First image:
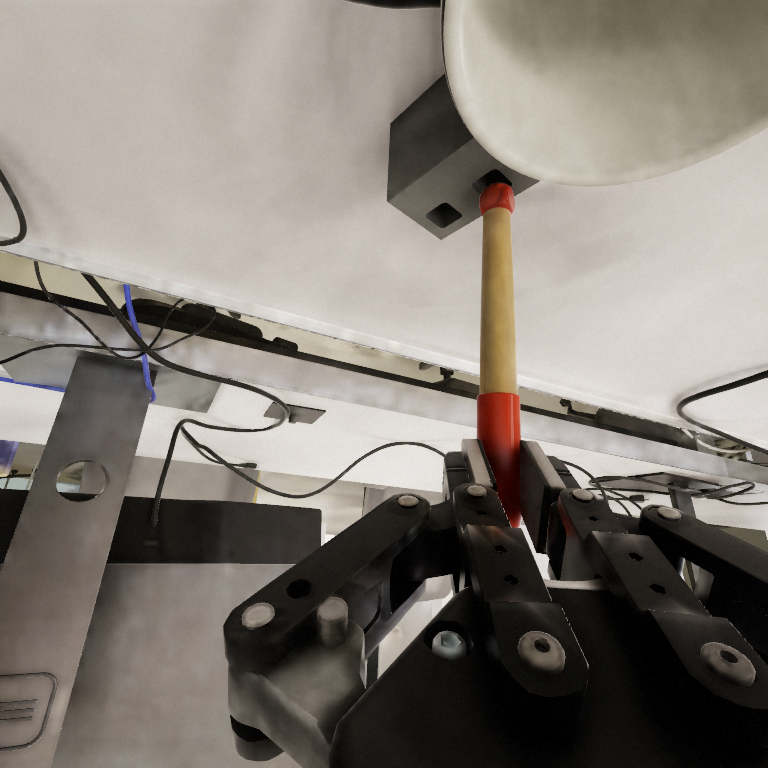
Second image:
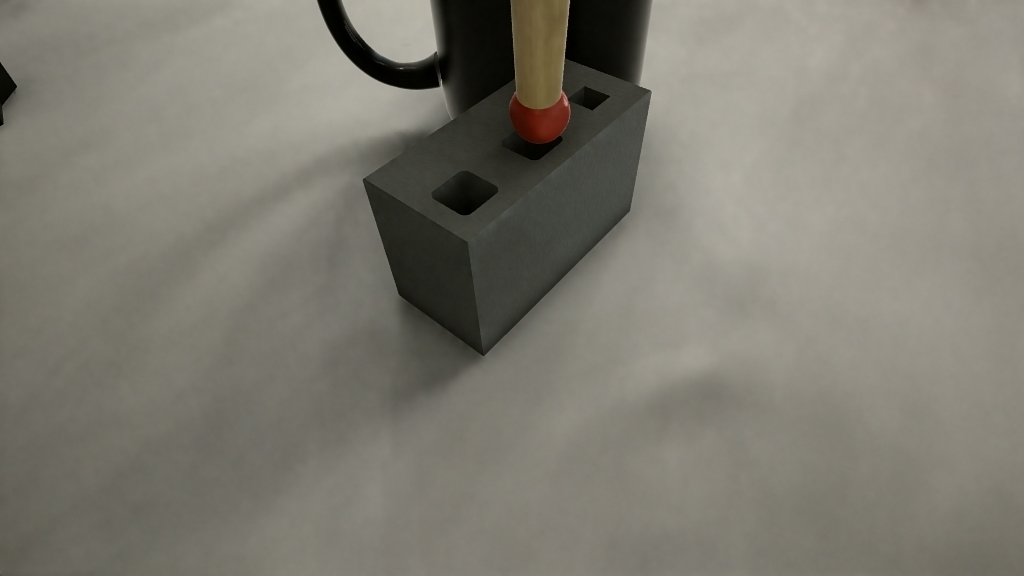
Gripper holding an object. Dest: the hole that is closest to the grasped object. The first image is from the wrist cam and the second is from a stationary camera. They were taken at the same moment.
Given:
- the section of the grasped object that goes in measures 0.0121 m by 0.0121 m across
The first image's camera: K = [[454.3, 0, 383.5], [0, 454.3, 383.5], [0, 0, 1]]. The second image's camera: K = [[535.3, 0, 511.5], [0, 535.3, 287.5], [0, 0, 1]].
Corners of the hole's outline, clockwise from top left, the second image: (497, 143), (528, 121), (566, 138), (535, 162)
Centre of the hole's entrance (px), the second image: (531, 141)
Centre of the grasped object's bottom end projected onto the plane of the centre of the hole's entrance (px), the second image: (539, 139)
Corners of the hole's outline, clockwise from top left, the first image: (469, 185), (496, 167), (514, 185), (487, 201)
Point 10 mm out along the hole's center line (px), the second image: (531, 107)
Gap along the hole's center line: 2.4 mm
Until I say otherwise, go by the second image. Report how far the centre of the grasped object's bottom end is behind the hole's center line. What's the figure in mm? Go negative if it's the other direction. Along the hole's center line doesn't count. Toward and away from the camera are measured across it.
0.6
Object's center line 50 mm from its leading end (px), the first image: (497, 303)
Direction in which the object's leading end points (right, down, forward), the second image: [0.03, 0.51, 0.86]
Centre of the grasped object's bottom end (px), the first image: (497, 188)
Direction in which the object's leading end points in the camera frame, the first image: [0.05, -0.98, 0.21]
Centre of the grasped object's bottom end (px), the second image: (539, 131)
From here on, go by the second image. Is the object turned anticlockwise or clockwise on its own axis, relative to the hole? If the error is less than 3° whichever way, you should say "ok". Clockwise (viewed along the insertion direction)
Clockwise
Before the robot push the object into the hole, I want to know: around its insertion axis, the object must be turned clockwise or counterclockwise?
Counterclockwise
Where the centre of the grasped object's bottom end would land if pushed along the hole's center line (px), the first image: (496, 184)
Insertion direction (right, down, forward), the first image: [0.04, -0.93, 0.35]
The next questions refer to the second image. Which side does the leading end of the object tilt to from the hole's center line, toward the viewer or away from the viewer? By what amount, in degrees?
Away, 9°
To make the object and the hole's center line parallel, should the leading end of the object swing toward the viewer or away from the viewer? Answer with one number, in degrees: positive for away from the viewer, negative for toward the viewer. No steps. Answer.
-9
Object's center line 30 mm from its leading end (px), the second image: (540, 24)
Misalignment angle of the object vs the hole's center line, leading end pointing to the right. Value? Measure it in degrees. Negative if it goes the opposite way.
0
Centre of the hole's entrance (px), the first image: (491, 185)
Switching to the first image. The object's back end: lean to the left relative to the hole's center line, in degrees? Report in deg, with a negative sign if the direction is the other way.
3
